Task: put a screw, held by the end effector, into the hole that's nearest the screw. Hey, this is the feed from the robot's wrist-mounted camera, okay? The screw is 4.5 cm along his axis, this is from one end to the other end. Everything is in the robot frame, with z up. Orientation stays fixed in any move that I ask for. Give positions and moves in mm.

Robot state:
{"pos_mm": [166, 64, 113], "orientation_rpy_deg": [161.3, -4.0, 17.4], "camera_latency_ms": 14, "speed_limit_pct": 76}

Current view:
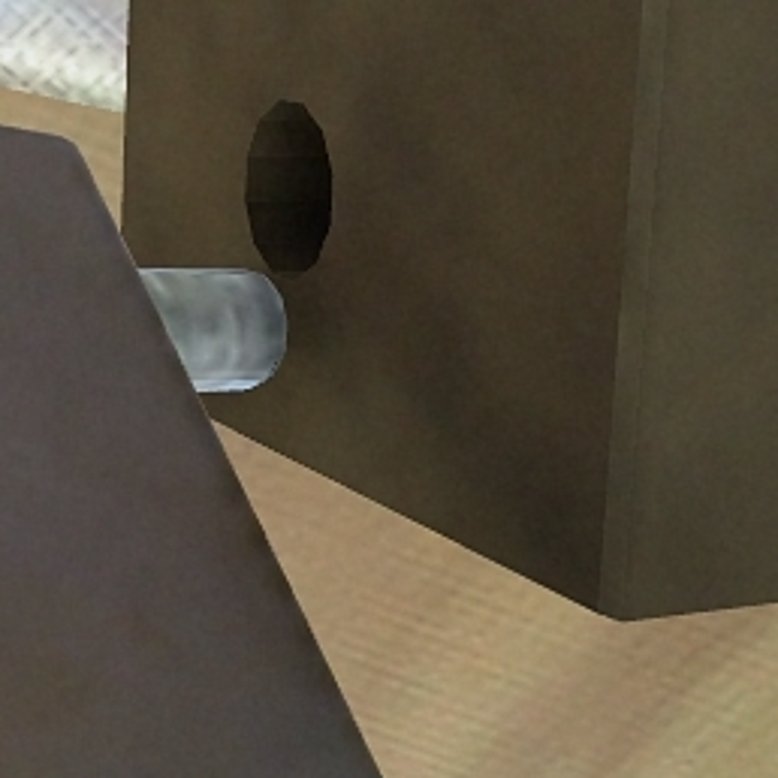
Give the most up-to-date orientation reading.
[161.3, -4.0, 17.4]

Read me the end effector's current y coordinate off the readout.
64

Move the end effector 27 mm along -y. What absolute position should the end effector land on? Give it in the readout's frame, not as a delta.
[166, 37, 113]
